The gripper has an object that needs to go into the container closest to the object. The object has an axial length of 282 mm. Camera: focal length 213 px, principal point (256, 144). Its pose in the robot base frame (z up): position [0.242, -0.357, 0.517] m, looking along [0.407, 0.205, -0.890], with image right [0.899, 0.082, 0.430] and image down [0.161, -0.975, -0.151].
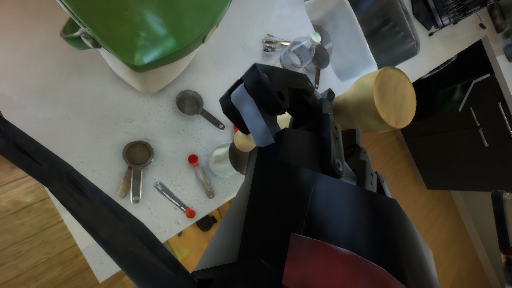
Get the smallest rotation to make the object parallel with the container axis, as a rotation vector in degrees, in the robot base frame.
[-5, 3, 0]
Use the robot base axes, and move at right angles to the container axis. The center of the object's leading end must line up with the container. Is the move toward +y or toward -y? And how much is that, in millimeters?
23.5 mm -y
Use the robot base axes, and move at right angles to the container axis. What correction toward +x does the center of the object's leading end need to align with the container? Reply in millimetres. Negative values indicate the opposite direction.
+12.0
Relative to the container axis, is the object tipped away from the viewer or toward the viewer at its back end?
Toward
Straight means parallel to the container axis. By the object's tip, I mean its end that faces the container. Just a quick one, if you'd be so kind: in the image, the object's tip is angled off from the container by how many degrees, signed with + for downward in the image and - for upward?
-3°
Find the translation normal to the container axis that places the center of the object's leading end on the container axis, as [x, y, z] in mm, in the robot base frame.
[12.0, -23.5, 0.0]
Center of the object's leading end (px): (244, 140)
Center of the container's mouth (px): (249, 153)
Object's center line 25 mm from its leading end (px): (249, 138)
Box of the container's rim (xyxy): [228, 133, 267, 175]
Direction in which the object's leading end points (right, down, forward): [-0.37, 0.08, 0.93]
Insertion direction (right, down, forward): [-0.43, 0.15, 0.89]
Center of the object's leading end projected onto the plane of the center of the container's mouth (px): (244, 140)
